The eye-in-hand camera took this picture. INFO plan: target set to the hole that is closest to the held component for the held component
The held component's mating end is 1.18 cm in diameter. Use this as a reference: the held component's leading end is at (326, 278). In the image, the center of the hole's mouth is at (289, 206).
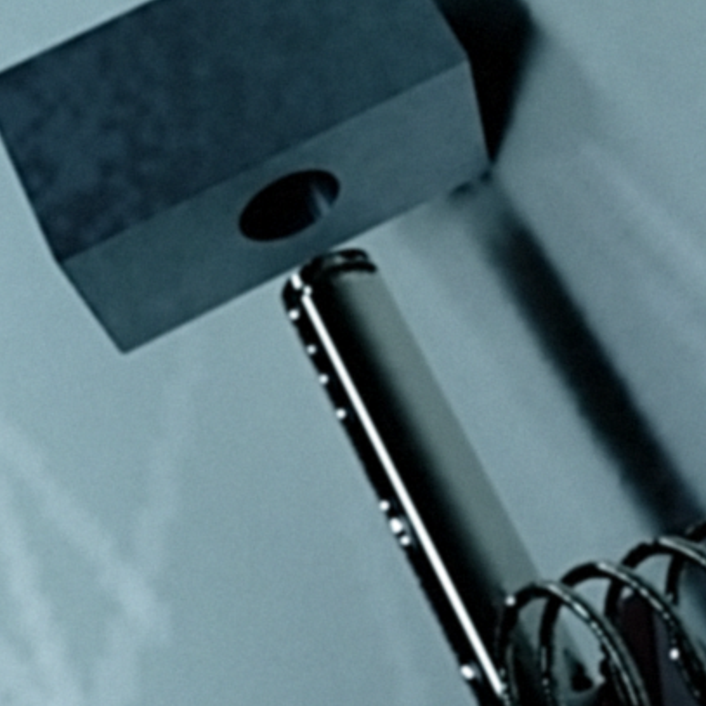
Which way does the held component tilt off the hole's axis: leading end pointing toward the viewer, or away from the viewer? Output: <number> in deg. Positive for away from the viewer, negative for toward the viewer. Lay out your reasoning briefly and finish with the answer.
If it were straight, the held component would be seen about 62° from end-on
It's seen about 62° from end-on
Its back end leans 62 - 62 = 0°
=> 0
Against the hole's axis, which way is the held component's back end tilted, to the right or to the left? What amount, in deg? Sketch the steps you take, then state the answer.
Leading end at (326, 278)
50 mm back along its center line: (525, 671)
If it were straight, that would be at (533, 666)
The difference has a component of 9.5 px to the left
At about 10.05 px/mm, that's 9.5 / 10.05 = 0.9 mm
Its back end leans asin(0.9 / 50) = 1° that way, so its leading end points to the right
=> 1 deg left
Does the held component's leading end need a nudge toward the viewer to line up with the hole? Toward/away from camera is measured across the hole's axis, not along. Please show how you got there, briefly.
Leading end at (326, 278), hole at (289, 206)
Gap along the axis ≈ 7.5 mm
Pushed straight in, it lands at (299, 228)
Its miss has a component of 24.0 px away from the viewer
Scale that way ≈ 4.4 px/mm
Offset = 24.0 / 4.4 = 5.5 mm
=> Yes
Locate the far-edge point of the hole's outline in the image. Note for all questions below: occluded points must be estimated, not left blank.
(302, 230)
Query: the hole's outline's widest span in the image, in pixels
110
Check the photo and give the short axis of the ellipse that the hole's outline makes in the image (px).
55
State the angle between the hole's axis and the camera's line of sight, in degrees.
59
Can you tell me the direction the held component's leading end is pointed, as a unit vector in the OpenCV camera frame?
[-0.44, -0.76, 0.48]
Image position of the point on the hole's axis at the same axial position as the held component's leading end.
(317, 257)
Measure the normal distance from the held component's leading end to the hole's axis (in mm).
5.5
